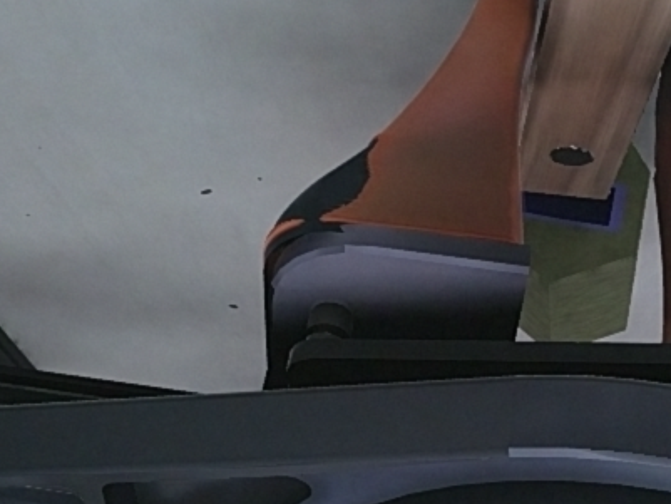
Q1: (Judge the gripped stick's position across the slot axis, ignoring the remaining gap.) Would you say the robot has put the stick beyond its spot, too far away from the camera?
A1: No
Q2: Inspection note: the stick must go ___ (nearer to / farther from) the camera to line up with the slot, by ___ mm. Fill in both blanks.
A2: Farther from, 4.1 mm
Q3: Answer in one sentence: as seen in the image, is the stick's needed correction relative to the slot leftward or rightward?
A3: Its needed correction is rightward.
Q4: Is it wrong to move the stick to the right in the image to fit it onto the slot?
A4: No
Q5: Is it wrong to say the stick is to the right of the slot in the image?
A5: Yes
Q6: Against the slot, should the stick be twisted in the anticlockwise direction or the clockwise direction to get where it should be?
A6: clockwise
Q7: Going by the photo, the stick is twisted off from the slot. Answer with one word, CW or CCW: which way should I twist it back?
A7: CW
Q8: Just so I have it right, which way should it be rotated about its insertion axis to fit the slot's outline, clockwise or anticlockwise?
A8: Clockwise
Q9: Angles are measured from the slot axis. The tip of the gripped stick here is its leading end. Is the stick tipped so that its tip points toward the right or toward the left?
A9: Its tip points toward the left.
